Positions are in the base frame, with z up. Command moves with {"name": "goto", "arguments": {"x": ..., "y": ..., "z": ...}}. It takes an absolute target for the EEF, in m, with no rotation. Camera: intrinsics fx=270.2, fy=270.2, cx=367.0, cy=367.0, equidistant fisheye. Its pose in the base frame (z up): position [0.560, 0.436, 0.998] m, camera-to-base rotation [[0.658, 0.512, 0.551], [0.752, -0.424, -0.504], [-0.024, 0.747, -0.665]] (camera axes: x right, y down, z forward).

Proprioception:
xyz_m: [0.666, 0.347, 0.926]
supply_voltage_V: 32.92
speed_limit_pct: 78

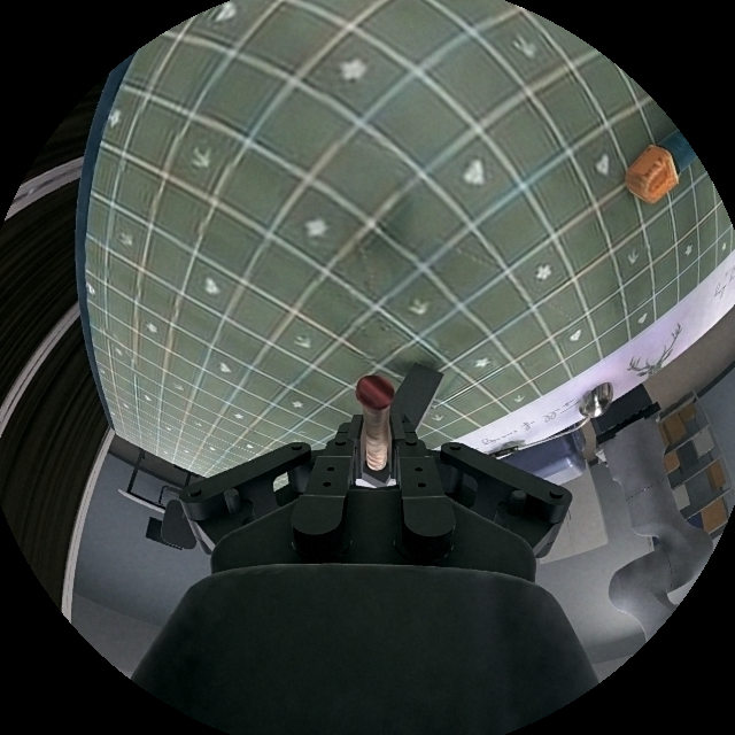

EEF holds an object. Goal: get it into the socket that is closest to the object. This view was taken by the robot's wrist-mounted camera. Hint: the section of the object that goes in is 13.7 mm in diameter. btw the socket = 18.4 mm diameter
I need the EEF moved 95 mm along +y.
{"name": "goto", "arguments": {"x": 0.666, "y": 0.442, "z": 0.926}}
